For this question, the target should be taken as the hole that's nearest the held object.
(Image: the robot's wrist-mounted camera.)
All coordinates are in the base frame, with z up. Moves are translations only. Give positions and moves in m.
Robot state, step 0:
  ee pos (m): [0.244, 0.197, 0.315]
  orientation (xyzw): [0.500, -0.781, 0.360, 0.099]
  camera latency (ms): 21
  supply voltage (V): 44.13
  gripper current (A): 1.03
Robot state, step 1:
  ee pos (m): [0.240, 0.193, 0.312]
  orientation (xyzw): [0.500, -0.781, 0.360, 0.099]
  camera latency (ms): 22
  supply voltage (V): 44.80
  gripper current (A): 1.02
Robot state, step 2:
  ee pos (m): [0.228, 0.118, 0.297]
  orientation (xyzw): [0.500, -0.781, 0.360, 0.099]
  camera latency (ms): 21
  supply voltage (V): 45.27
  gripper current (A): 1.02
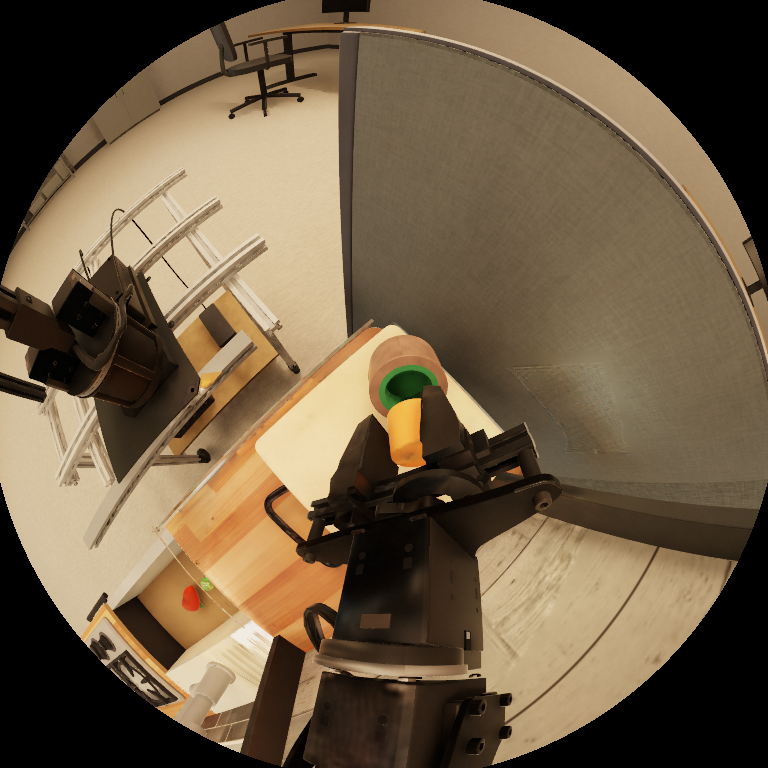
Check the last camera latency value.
21 ms

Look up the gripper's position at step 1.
[0.240, 0.193, 0.312]

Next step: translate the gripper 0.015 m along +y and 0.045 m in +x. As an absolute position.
[0.273, 0.133, 0.297]
